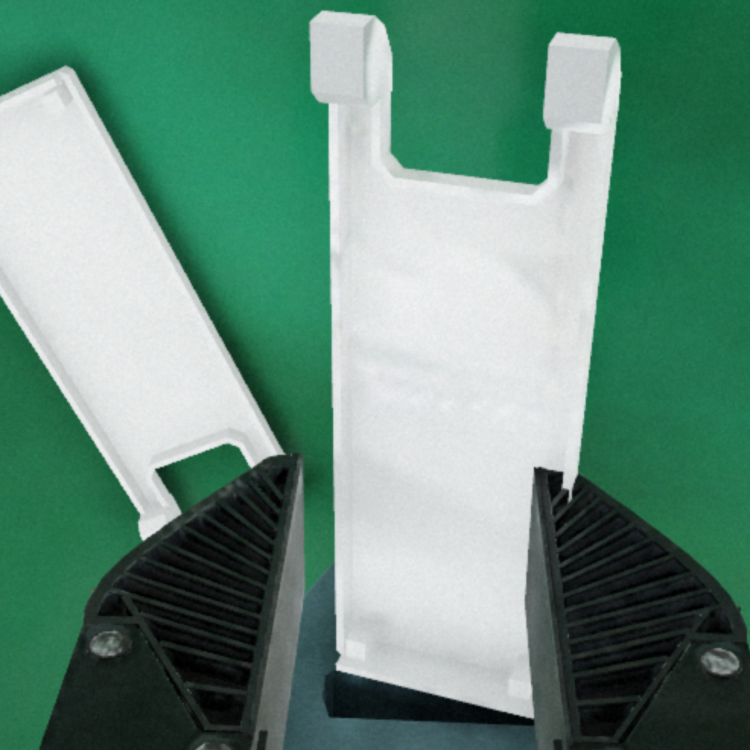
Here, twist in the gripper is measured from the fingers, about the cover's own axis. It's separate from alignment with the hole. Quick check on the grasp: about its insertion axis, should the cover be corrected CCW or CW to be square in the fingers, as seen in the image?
CCW
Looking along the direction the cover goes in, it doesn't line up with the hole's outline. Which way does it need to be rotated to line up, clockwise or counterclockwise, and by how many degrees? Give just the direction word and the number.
counterclockwise 17
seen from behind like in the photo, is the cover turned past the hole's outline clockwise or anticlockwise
clockwise
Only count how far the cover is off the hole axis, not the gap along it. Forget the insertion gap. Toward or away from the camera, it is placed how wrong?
Too far away from the camera
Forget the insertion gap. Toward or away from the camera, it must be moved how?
Toward the camera
